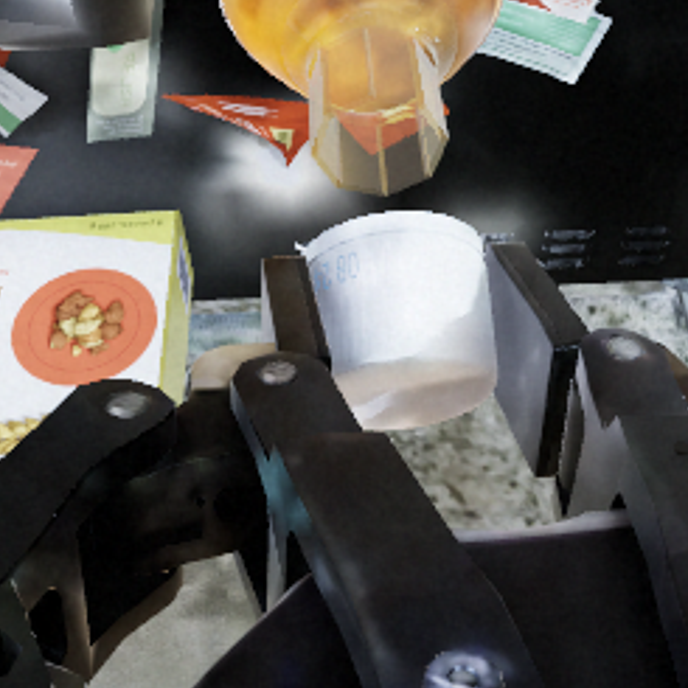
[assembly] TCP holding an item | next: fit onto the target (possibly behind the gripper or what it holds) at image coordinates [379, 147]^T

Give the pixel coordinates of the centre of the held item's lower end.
[391, 261]

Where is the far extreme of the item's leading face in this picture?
[395, 304]

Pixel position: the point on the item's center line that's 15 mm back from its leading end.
[399, 343]

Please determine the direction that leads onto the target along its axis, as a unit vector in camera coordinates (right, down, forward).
[0.05, -0.73, 0.68]

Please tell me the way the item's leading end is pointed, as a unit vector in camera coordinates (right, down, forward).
[0.00, -0.86, 0.52]

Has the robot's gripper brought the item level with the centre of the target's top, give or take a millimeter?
No

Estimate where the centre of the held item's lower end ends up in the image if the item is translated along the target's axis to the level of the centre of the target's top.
[377, 144]

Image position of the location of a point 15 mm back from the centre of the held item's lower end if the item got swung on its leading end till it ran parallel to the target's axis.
[398, 333]

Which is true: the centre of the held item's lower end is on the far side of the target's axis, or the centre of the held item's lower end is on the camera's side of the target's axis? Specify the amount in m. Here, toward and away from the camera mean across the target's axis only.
0.0009 m to the camera's side

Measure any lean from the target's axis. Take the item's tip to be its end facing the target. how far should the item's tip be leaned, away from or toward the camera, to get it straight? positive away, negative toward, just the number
+12°

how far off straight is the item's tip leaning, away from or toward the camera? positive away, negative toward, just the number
-12°

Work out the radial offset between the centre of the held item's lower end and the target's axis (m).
0.0009
